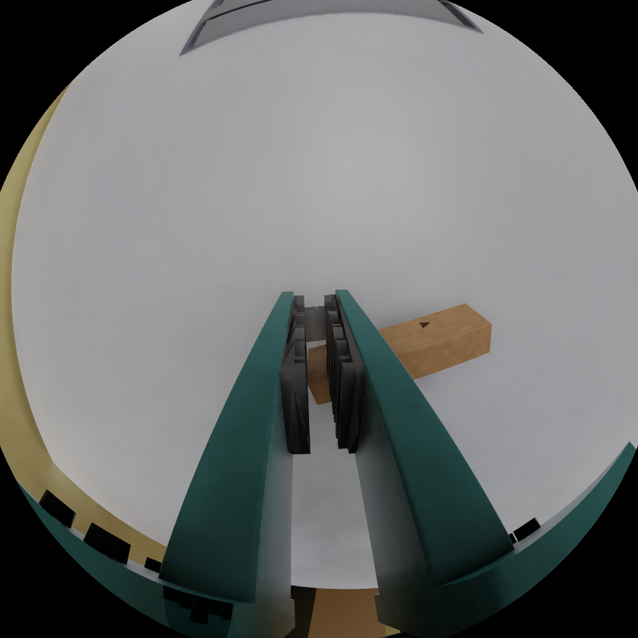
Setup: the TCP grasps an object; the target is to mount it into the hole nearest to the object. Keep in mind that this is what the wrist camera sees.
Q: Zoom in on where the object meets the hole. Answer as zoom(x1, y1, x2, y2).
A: zoom(280, 300, 380, 400)
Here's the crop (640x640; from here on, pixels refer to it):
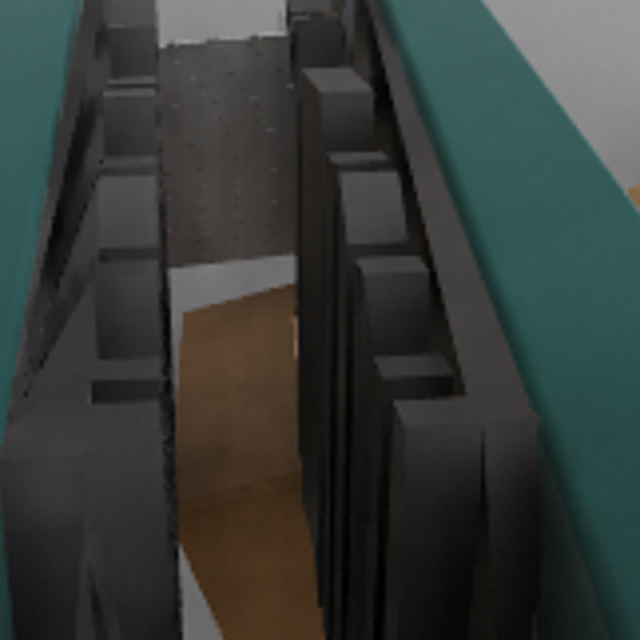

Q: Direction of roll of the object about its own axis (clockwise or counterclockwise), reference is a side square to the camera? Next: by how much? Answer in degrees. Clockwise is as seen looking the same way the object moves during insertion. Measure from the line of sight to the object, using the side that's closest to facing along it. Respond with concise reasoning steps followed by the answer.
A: Across its leading end, its midline runs from (144, 250) to (294, 233)
Square to the camera, that would run from (143, 244) to (295, 239)
So it's rolled about 10° counterclockwise
So: counterclockwise, 10°

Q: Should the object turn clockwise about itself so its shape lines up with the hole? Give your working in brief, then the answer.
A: Across its leading end, its midline runs from (144, 250) to (294, 233)
Matched to the hole, that would run from (143, 242) to (296, 241)
So it's rolled about 12° counterclockwise
So: yes

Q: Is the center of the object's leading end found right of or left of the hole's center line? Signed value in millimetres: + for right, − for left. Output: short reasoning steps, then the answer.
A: Leading end at (219, 242), hole at (371, 314)
Gap along the axis ≈ 7.9 mm
Pushed straight in, it lands at (260, 350)
Its miss has a component of 116.6 px left
Scale that way ≈ 16.52 px/mm
Offset = 116.6 / 16.52 = 7.1 mm
So: -7.1

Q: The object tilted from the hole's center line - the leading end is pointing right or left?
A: left

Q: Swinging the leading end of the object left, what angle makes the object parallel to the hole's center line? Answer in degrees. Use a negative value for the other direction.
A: -17

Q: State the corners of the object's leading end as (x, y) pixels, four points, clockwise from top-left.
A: (138, 231), (285, 215), (303, 253), (149, 271)

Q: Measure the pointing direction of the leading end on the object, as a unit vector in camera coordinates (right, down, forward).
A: [0.02, 0.91, 0.42]

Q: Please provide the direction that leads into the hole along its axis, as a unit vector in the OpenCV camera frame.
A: [0.31, 0.86, 0.40]

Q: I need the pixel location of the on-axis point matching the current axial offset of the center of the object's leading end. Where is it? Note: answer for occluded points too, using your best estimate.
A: (334, 204)
